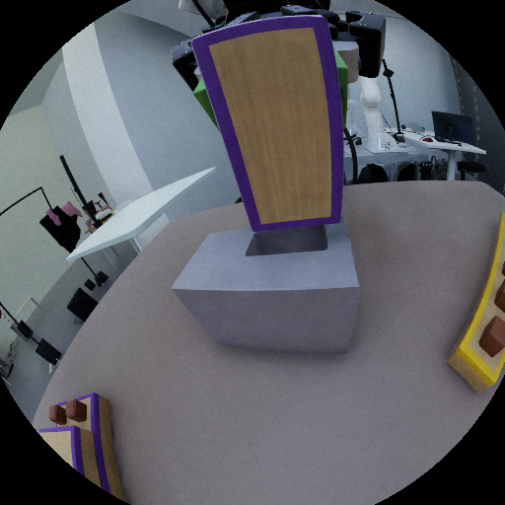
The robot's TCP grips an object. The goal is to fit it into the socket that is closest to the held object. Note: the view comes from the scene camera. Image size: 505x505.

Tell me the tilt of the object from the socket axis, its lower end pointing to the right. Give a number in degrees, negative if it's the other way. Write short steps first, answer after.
Lower end at (294, 215)
50 mm back along its center line: (269, 70)
If it were straight, that would be at (255, 78)
The difference has a component of 13.6 px to the right
At about 3.52 px/mm, that's 13.6 / 3.52 = 3.9 mm
Its tail end leans asin(3.9 / 50) = 4° that way, so its lower end points to the left
Final answer: -4

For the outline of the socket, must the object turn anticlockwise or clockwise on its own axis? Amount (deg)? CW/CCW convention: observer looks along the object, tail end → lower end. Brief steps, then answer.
Across its lower end, its midline runs from (253, 220) to (336, 211)
Matched to the socket, that would run from (254, 216) to (337, 214)
So it's rolled about 8° anticlockwise
Final answer: clockwise, 8°

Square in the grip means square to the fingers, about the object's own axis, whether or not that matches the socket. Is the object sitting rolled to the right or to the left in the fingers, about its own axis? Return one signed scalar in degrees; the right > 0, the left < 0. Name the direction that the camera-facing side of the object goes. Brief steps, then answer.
Across its lower end, its midline runs from (253, 220) to (336, 211)
Square in the fingers, that would run from (254, 216) to (337, 215)
So it's rolled about 9° to the right
Final answer: 9

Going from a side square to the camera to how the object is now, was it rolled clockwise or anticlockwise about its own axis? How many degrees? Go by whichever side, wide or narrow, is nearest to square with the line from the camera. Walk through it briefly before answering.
Across its lower end, its midline runs from (253, 220) to (336, 211)
Square to the camera, that would run from (253, 219) to (336, 211)
So it's rolled about 1° anticlockwise
Final answer: anticlockwise, 1°

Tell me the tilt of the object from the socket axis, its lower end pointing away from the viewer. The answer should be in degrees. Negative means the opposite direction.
11

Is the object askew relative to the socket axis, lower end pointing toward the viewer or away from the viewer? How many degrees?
away, 11°

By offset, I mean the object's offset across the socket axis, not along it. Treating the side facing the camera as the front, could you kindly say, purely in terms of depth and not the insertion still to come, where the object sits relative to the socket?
In front of it
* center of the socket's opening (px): (286, 239)
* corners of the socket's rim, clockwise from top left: (254, 232), (325, 224), (328, 250), (243, 256)
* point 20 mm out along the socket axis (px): (275, 196)
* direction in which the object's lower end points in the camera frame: [0.23, 0.66, 0.72]
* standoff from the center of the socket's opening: 12.6 mm
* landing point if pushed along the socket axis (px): (300, 242)
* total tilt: 12°
